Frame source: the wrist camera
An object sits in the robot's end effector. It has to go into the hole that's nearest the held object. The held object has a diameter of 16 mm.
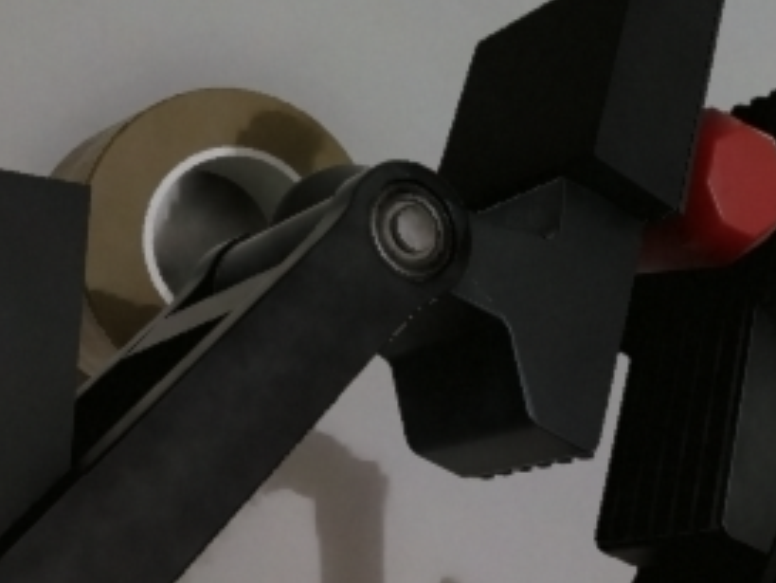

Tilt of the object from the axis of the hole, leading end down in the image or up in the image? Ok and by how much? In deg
1° up
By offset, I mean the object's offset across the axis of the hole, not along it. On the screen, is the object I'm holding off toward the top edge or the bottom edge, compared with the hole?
bottom
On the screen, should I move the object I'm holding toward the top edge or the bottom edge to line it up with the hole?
top
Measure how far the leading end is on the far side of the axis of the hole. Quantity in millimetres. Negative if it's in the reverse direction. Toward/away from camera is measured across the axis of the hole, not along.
7
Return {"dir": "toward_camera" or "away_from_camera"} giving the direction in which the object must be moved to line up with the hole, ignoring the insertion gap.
{"dir": "toward_camera"}
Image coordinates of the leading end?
[342, 246]
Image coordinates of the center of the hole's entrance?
[238, 240]
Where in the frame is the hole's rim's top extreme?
[220, 155]
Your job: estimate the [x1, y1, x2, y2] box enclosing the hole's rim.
[152, 155, 318, 326]
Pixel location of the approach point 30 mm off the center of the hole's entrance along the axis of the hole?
[374, 209]
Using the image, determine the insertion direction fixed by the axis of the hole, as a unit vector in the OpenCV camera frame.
[-0.60, 0.12, 0.79]
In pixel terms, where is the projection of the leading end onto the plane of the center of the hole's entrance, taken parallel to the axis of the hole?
[308, 252]
